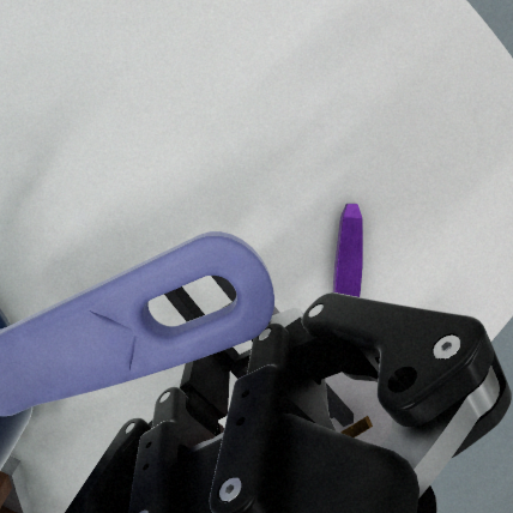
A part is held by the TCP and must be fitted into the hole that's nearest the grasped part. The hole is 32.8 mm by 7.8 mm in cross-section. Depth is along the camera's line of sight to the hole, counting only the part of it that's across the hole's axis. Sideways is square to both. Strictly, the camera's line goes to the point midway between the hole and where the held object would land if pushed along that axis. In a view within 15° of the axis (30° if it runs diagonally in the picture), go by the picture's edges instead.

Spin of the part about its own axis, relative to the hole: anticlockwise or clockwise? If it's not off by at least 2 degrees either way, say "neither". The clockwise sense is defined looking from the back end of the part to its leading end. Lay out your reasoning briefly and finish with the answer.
Across its leading end, its midline runs from (301, 437) to (354, 418)
Matched to the hole, that would run from (301, 443) to (353, 412)
So it's rolled about 16° clockwise
Answer: clockwise
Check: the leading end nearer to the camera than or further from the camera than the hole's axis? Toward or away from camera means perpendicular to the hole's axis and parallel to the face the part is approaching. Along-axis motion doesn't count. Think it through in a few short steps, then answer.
Leading end at (326, 428), hole at (339, 439)
Gap along the axis ≈ 5.8 mm
Pushed straight in, it lands at (332, 433)
Its miss has a component of 9.0 px further from the camera
Scale that way ≈ 1.31 px/mm
Offset = 9.0 / 1.31 = 6.9 mm
Answer: further
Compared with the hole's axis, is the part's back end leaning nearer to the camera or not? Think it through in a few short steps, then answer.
Leading end at (326, 428)
50 mm back along its center line: (268, 366)
If it were straight, that would be at (268, 372)
The difference has a component of 5.0 px further from the camera
At about 1.08 px/mm, that's 5.0 / 1.08 = 4.6 mm
Its back end leans asin(4.6 / 50) = 5° that way, so its leading end points nearer to the camera
Answer: no
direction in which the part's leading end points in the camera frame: [0.60, 0.79, 0.08]
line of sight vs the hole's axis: 44 degrees
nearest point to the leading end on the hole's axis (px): (333, 434)
